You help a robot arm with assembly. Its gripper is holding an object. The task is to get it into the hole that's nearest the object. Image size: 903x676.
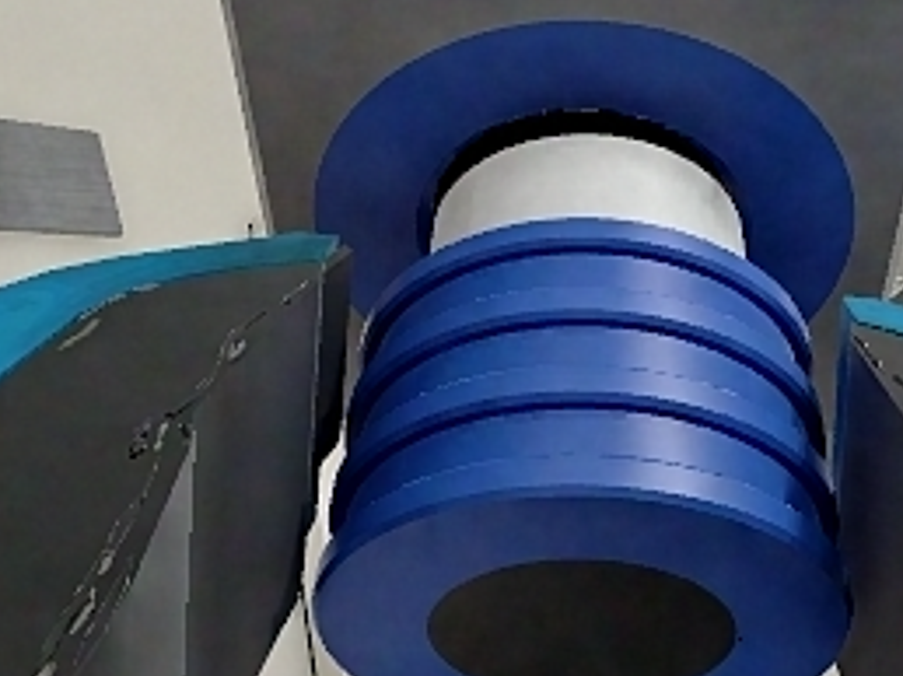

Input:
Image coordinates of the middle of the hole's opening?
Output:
(583, 234)
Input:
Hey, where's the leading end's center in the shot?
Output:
(587, 236)
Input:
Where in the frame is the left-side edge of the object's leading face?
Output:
(434, 233)
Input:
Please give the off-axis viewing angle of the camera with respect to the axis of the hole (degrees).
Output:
47 degrees
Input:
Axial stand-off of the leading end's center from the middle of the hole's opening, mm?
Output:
3 mm
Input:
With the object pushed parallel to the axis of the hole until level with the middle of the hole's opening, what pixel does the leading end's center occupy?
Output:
(588, 217)
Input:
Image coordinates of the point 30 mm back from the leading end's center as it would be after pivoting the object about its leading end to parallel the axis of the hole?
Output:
(581, 511)
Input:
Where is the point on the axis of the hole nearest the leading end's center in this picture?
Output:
(582, 253)
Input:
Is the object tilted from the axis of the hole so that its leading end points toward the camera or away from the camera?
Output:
toward
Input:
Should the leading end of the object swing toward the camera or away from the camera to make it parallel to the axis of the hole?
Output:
away
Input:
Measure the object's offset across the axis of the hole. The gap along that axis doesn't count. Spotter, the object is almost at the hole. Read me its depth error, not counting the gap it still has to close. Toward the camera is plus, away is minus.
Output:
+3 mm
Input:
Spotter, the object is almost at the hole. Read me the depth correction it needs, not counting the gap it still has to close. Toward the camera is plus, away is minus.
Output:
-3 mm
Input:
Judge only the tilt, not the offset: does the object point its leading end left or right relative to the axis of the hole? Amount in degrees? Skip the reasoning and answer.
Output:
0 degrees
